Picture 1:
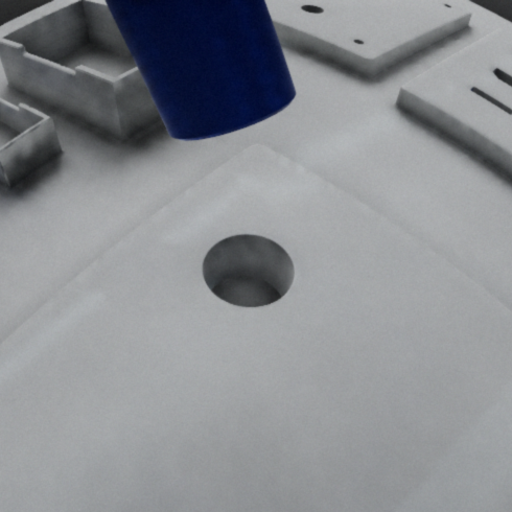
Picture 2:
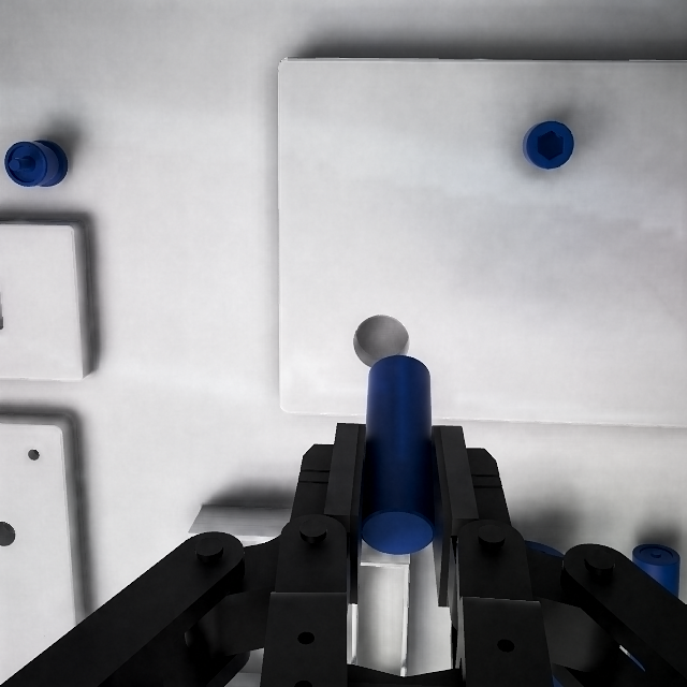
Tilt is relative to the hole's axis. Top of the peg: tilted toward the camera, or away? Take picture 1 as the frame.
Away

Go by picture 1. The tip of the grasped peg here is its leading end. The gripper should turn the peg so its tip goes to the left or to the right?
So the tip goes to the left.

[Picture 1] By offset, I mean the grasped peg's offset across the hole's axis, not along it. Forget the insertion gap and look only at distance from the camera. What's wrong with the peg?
Too close to the camera.

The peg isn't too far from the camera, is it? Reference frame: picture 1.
No, it isn't.

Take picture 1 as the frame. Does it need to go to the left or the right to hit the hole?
right

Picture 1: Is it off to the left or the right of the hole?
left
